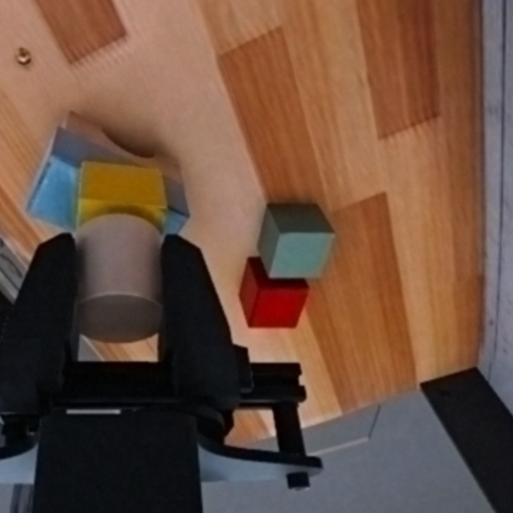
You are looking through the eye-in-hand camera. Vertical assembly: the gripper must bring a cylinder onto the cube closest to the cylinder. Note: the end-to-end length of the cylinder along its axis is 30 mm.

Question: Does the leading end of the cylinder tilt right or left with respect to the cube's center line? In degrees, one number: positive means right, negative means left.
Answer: 1

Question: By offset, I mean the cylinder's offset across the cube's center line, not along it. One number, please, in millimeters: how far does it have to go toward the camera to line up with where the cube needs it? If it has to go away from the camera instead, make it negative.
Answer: -3.2 mm

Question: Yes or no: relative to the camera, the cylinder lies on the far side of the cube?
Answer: No

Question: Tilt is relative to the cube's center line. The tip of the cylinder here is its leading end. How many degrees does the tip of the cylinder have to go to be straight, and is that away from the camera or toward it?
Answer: 14°, away from the camera

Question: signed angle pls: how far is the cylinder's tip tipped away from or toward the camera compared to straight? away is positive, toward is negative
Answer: -14°

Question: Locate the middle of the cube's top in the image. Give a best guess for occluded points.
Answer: [118, 240]

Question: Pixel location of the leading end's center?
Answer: [118, 241]

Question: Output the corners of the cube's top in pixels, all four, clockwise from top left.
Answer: [78, 200], [168, 209], [154, 275], [72, 268]

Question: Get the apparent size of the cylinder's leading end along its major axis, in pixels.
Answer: 89

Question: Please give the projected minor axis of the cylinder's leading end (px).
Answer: 57

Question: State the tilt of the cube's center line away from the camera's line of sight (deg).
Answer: 35

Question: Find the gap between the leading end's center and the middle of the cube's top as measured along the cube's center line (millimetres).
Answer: 5.4

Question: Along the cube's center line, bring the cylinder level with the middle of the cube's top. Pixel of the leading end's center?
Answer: [117, 232]

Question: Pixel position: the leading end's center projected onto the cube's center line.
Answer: [119, 249]

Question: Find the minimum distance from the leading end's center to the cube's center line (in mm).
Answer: 3.2
